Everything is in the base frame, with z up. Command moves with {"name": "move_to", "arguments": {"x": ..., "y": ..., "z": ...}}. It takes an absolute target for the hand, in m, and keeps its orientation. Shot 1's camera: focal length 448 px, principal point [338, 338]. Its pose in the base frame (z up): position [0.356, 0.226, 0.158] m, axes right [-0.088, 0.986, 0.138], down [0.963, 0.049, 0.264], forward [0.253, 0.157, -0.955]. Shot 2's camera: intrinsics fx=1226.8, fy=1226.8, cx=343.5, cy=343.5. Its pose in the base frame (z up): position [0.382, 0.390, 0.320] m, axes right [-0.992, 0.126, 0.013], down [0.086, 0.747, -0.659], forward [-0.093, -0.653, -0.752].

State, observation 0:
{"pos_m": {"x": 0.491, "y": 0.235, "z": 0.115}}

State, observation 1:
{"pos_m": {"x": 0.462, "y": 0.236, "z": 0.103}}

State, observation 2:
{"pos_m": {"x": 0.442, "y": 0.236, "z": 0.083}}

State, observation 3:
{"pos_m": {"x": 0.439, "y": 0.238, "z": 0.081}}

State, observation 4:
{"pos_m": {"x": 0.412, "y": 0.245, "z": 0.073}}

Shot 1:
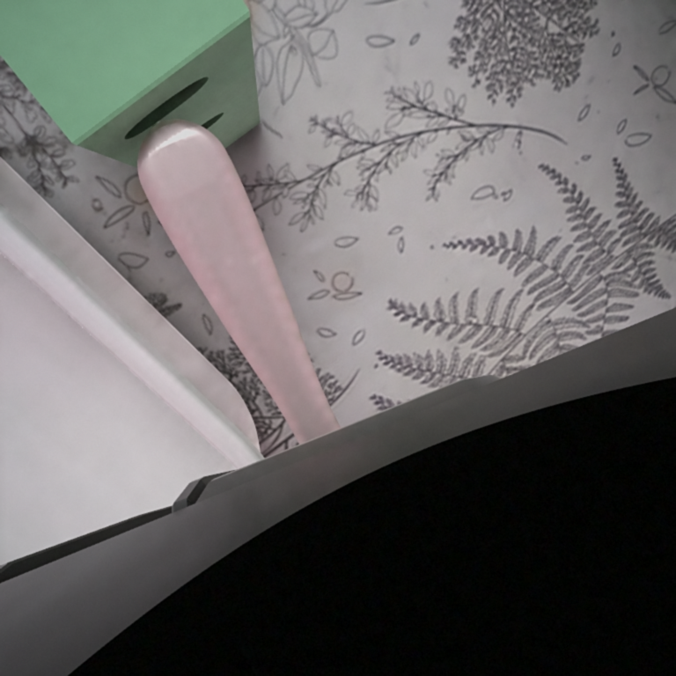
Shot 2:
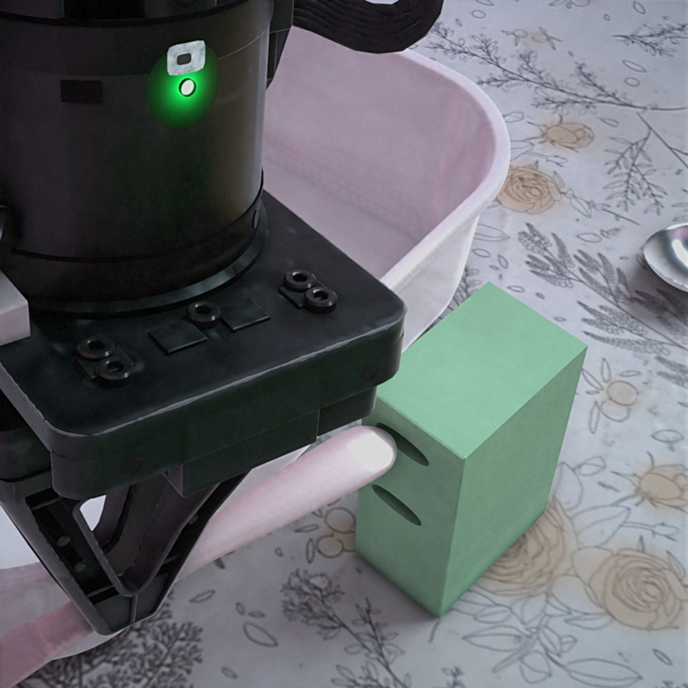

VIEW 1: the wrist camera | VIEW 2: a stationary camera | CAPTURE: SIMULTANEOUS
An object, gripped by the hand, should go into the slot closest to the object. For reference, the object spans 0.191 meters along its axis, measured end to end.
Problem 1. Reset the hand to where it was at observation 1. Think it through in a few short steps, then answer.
Now at {"x": 0.412, "y": 0.245, "z": 0.073}
Move by {"x": 0.050, "y": -0.009, "z": 0.030}
x: 0.412 + 0.050 = 0.462
y: 0.245 - 0.009 = 0.236
z: 0.073 + 0.030 = 0.103
So: {"name": "move_to", "arguments": {"x": 0.462, "y": 0.236, "z": 0.103}}
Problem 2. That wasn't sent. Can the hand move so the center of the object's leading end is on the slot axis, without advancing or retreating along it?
{"name": "move_to", "arguments": {"x": 0.411, "y": 0.247, "z": 0.070}}
